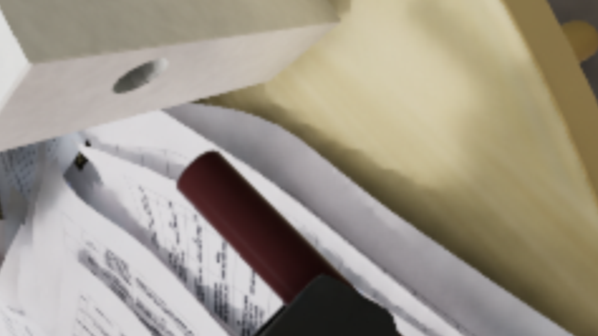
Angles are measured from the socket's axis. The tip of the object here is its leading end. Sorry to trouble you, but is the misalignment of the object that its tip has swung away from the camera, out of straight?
Yes
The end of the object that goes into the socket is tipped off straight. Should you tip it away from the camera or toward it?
toward
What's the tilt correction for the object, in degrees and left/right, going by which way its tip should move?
13° right
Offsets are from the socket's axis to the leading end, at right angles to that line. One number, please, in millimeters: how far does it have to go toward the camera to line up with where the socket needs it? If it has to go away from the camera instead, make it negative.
-7 mm
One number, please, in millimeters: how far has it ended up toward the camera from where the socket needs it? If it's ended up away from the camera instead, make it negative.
+7 mm
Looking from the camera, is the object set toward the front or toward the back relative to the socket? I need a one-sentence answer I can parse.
It is set toward the front.
